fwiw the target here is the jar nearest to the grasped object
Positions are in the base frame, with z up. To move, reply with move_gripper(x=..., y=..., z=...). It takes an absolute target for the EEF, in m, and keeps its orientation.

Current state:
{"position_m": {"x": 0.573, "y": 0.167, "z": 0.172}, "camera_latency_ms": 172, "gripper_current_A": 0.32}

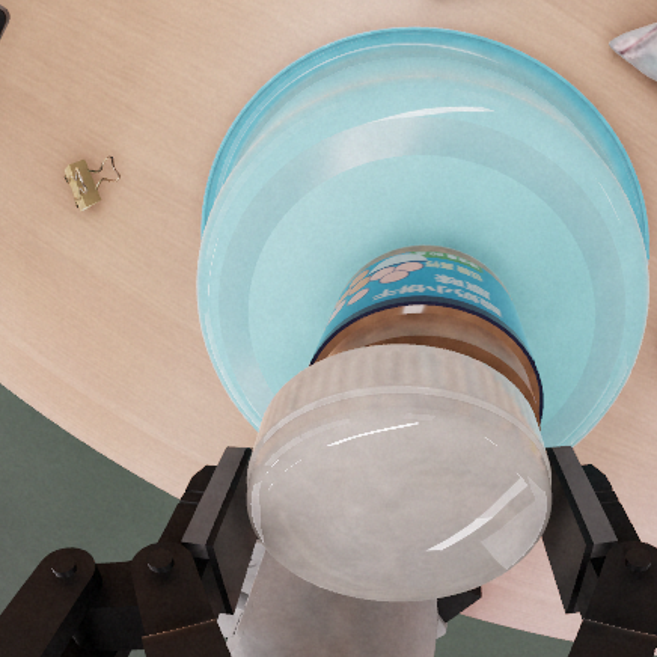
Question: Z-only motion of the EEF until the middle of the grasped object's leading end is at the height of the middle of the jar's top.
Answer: move_gripper(x=0.573, y=0.167, z=0.166)

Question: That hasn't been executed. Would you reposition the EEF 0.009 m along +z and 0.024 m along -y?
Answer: move_gripper(x=0.573, y=0.143, z=0.181)
